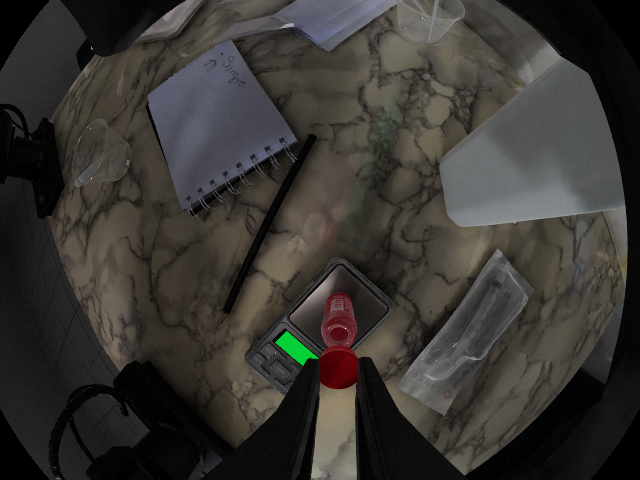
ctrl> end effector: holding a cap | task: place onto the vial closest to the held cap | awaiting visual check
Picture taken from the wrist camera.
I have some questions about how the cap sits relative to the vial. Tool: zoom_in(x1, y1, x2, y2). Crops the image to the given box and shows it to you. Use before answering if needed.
zoom_in(270, 290, 370, 390)
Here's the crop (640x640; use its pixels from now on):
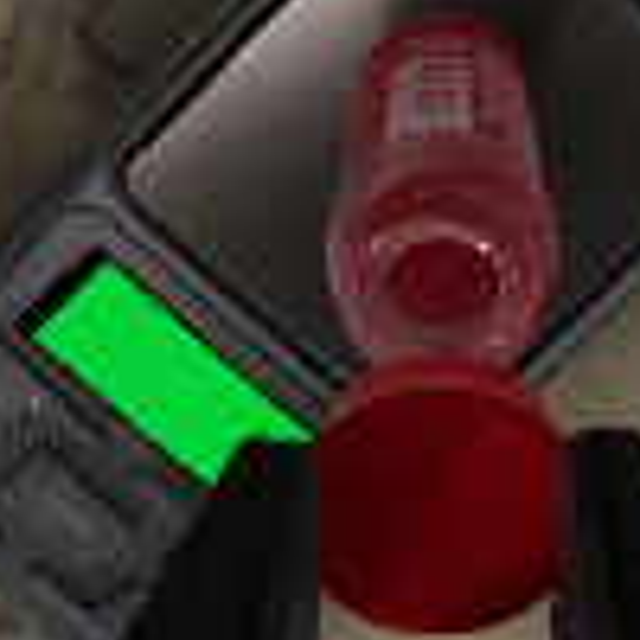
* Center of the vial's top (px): (440, 296)
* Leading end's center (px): (439, 457)
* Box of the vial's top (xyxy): [337, 202, 543, 388]
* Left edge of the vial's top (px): (336, 296)
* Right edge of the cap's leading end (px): (560, 456)
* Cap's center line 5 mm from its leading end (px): (439, 491)
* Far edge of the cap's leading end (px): (437, 558)
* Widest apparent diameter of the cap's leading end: 241 px
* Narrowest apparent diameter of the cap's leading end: 206 px
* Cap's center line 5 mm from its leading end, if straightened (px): (438, 493)
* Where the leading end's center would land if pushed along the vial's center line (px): (440, 355)
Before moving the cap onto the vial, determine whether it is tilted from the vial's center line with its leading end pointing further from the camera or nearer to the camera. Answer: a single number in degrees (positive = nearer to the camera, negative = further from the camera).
-1.4
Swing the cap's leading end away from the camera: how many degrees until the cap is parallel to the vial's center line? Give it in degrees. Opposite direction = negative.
-1.4
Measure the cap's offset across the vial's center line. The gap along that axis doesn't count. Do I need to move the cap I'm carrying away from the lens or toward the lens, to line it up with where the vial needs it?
I need to move it toward the lens.
